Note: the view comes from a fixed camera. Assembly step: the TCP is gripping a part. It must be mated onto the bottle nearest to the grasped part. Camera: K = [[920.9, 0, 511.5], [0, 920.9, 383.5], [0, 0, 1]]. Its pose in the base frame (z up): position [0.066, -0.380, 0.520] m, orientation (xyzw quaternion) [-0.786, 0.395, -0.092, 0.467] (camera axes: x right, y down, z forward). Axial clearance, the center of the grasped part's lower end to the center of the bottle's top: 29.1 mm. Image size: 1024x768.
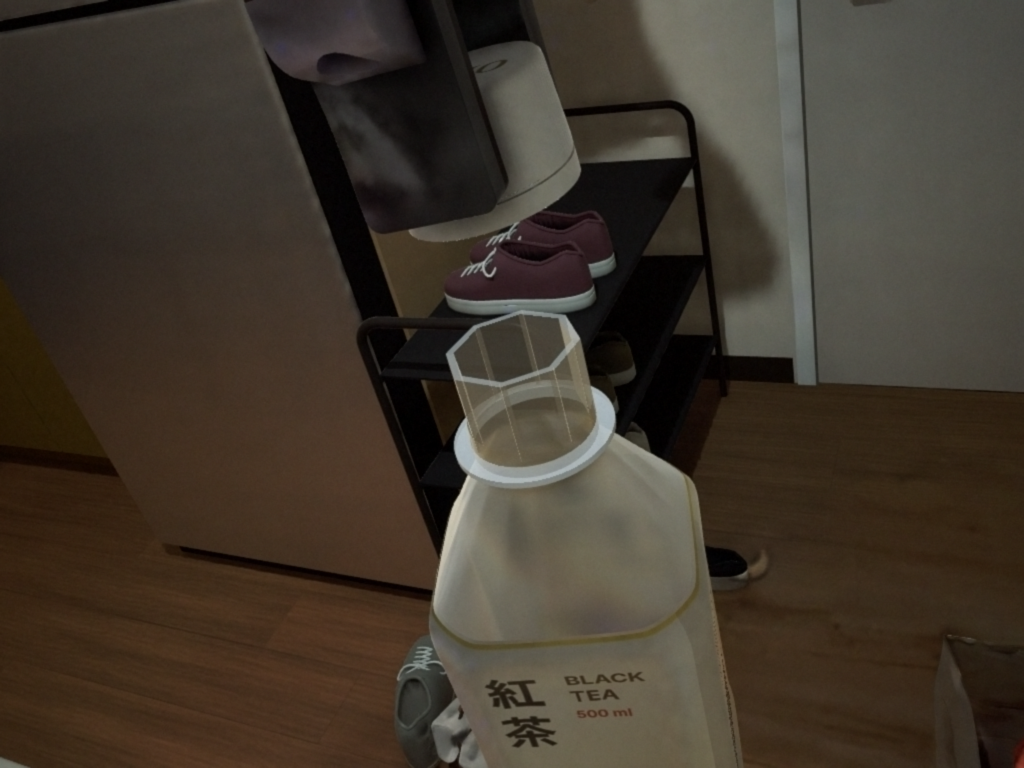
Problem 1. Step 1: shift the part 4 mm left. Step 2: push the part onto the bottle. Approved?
Not yet. Tilt the part's back end 5° right and 2° toward the camera, pivoting on its leading end. Then make that move, and guide it straight on.

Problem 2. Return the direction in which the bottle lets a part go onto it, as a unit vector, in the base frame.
[0.00, 0.00, -1.00]

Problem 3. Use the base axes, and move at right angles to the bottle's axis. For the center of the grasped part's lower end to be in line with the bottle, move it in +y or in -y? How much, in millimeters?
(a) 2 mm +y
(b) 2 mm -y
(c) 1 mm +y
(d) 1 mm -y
a

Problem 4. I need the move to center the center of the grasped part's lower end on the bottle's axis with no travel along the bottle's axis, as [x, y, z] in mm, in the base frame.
[-3.1, 2.0, 0.0]

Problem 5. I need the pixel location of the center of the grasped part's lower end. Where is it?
(493, 197)

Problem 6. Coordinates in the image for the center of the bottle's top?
(511, 346)

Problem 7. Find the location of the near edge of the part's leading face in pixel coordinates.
(503, 230)

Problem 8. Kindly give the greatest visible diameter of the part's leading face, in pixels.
183 px

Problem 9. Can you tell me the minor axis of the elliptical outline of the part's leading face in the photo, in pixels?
64 px

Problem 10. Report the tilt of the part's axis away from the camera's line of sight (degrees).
70°

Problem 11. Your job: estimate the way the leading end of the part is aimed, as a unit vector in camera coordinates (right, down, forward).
[0.32, 0.80, 0.51]

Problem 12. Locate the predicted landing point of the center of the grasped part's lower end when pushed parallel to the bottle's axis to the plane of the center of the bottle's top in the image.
(530, 340)
